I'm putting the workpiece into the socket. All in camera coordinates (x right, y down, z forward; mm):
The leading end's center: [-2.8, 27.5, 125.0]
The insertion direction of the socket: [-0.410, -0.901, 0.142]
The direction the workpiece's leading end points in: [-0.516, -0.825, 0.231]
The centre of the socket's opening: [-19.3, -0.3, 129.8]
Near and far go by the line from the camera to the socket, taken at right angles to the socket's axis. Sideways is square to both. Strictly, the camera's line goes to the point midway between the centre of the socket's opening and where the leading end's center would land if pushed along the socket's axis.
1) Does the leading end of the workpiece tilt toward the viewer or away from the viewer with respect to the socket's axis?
Away
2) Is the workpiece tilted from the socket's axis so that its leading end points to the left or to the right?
Left
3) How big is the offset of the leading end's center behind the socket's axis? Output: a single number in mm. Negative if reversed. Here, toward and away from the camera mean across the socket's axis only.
-1
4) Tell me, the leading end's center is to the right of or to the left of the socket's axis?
Right
